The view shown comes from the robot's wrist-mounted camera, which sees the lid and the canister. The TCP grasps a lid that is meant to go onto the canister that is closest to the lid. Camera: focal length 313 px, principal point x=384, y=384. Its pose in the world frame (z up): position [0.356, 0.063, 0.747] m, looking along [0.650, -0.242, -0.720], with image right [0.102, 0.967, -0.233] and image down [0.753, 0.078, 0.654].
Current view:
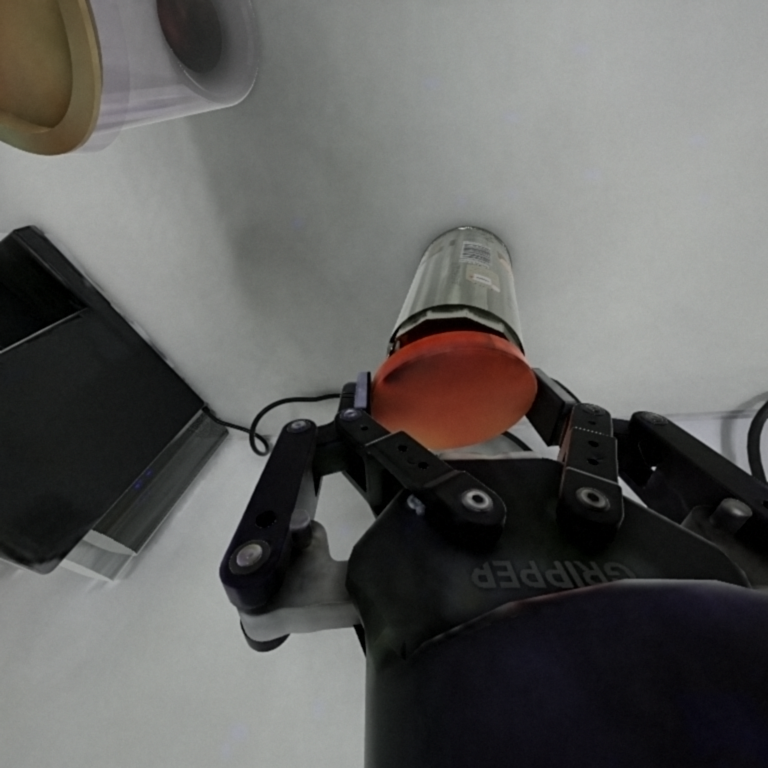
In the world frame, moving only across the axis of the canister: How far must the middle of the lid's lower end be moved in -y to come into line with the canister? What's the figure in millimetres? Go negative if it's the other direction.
-0.3
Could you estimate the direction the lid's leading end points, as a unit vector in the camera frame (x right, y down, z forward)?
[-0.03, -0.75, 0.66]
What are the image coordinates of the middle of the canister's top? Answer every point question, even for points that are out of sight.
x=450, y=375
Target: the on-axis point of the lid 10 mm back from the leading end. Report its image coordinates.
x=451, y=408
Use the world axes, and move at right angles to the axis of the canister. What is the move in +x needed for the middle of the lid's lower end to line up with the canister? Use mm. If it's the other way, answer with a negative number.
0.5
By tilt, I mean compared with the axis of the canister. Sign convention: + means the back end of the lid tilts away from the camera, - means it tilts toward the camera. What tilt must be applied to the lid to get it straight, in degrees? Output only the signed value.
-7
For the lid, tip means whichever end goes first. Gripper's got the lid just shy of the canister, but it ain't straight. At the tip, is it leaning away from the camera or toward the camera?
Toward
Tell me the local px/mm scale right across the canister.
2.0
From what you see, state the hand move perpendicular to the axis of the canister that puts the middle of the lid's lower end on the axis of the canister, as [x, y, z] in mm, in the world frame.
[0.5, 0.3, 0.0]
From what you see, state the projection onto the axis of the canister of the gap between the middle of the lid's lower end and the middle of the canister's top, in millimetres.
13.6 mm
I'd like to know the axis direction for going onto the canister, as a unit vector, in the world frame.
[0.00, 0.00, -1.00]
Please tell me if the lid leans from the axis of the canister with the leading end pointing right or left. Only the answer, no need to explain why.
left
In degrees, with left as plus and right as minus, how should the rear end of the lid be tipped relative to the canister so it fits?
+15°
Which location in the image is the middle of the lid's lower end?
x=447, y=392
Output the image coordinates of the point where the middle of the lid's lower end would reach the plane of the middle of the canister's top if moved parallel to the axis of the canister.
x=450, y=374
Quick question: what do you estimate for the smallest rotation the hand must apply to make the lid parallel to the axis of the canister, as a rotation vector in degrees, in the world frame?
[15, -8, 0]
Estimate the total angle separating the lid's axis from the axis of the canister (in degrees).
17 deg
